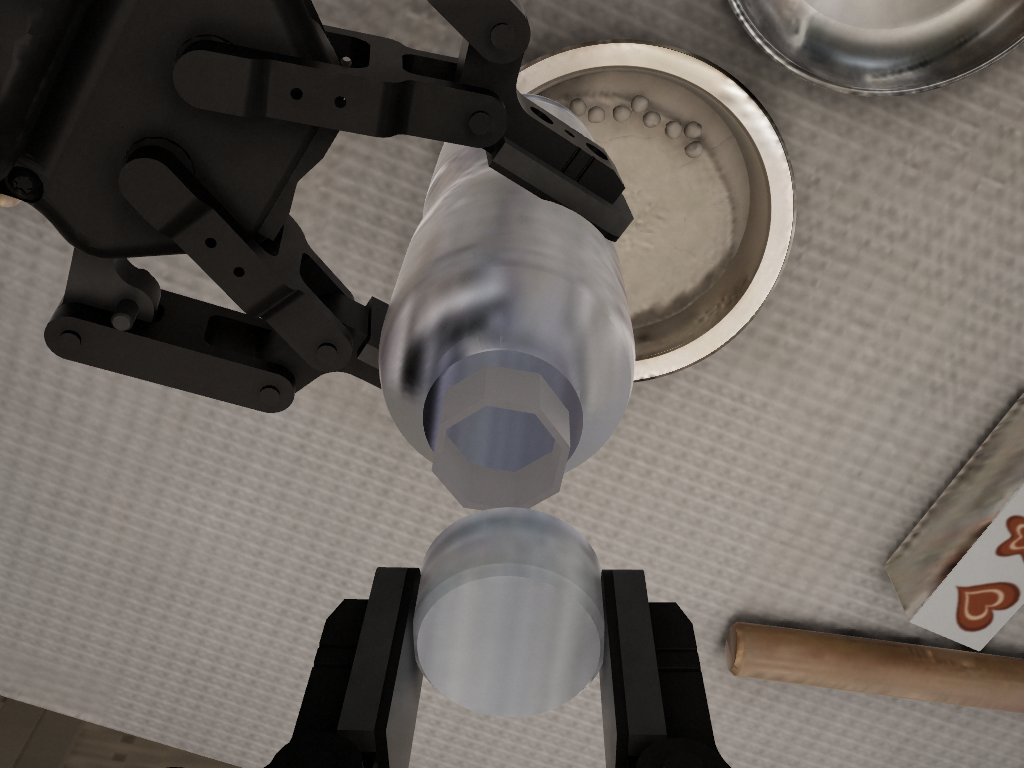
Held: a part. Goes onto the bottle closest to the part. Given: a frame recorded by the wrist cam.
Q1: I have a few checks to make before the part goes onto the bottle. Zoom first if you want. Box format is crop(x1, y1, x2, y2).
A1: crop(290, 260, 740, 710)
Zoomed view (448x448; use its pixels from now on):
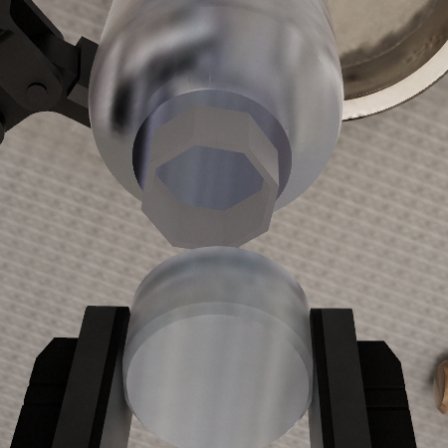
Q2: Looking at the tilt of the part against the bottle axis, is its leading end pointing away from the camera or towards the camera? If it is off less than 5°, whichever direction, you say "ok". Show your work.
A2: If it were straight, the part would be seen about 39° from end-on
It's seen about 39° from end-on
Its back end leans 39 - 39 = 0°
=> ok
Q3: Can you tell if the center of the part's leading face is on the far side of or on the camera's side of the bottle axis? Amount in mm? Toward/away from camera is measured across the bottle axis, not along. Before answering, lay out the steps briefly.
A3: Leading end at [220, 321], bottle at [208, 198]
Gap along the axis ≈ 20.8 mm
Pushed straight on, it lands at [223, 250]
Its miss has a component of 51.7 px away from the camera
Scale that way ≈ 4.44 px/mm
Offset = 51.7 / 4.44 = 11.6 mm
=> Far side, 11.6 mm
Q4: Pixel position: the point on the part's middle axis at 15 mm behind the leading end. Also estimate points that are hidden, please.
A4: [217, 380]
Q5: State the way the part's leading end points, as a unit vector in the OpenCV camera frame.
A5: [0.03, -0.47, 0.88]
